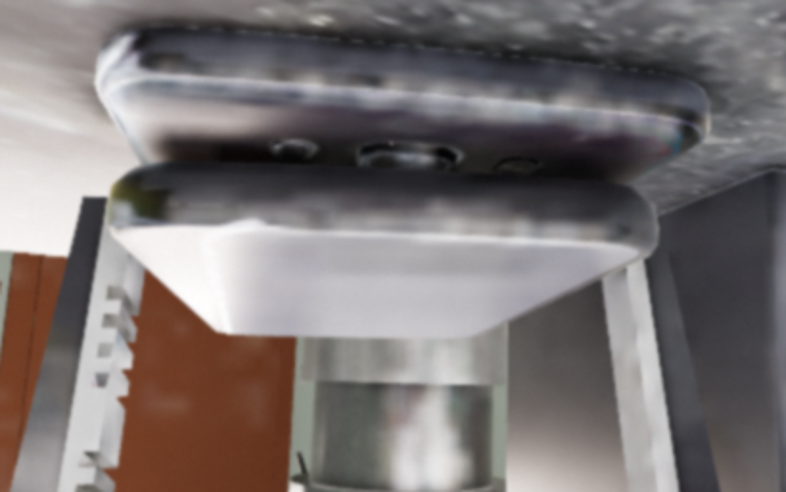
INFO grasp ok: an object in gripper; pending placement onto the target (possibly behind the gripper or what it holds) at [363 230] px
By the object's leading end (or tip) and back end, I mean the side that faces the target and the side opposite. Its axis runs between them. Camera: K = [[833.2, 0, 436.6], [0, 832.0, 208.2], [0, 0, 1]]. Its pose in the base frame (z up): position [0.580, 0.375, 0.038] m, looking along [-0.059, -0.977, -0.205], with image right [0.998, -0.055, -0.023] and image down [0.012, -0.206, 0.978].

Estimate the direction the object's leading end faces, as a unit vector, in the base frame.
[-0.02, -0.04, -1.00]

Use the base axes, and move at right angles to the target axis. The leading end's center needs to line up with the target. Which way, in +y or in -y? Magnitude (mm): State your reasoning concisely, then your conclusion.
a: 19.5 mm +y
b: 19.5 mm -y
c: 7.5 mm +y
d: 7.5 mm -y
Move right ≈ -0.5 mm, along [0.99, -0.15, 0.00]
Move away from the camera ≈ -7.5 mm, along [-0.15, -0.99, 0.00]
y: -0.5 × -0.15 + -7.5 × -0.99 = 7.5 mm
Answer: c

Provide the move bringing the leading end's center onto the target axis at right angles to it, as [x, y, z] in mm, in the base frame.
[0.6, 7.4, 0.0]

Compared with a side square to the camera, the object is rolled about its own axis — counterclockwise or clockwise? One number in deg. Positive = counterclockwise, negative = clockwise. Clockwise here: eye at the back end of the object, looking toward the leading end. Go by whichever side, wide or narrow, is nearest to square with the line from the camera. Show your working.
Across its leading end, its midline runs from x=187, y=256 to x=532, y=268
Square to the camera, that would run from x=188, y=258 to x=534, y=266
So it's rolled about 3° clockwise
Answer: -3

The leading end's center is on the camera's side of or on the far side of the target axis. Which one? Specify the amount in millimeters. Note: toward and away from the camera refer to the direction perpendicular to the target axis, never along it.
far side, 7.5 mm

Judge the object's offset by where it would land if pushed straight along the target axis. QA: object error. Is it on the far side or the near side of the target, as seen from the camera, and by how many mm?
Far side, 7.5 mm

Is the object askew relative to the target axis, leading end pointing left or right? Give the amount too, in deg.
left, 1°

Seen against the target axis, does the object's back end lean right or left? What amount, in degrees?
right, 1°

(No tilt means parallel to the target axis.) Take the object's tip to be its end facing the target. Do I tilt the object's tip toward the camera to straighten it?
Yes.

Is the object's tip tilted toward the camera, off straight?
No.

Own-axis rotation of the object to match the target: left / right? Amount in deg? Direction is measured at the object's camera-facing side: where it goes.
right, 2°

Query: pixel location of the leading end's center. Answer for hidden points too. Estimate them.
x=364, y=262

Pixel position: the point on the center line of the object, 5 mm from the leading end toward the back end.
x=364, y=286

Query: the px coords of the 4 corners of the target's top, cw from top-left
x=96, y=90, x=722, y=141, x=460, y=280, x=207, y=269

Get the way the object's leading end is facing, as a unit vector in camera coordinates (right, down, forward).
[0.01, -0.97, 0.24]

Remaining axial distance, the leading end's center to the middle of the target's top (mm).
5.4 mm

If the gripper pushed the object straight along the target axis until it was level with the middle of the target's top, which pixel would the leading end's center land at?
x=365, y=236

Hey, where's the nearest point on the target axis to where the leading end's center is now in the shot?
x=362, y=257
